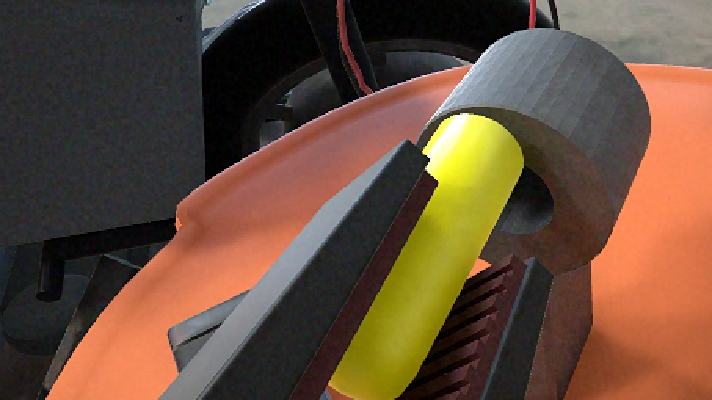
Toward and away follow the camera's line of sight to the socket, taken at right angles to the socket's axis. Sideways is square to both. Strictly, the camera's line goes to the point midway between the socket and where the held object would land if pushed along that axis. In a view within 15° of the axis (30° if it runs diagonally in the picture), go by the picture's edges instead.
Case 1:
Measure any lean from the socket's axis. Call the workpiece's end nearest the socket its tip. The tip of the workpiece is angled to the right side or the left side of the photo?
It is angled to the left side.

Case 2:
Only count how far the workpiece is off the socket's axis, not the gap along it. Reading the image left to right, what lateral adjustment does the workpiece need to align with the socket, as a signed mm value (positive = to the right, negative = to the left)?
+8.7 mm

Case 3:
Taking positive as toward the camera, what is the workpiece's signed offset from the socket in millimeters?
+9.4 mm

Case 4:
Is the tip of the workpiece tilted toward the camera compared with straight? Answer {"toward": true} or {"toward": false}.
{"toward": true}

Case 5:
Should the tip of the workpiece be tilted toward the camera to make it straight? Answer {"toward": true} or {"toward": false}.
{"toward": false}
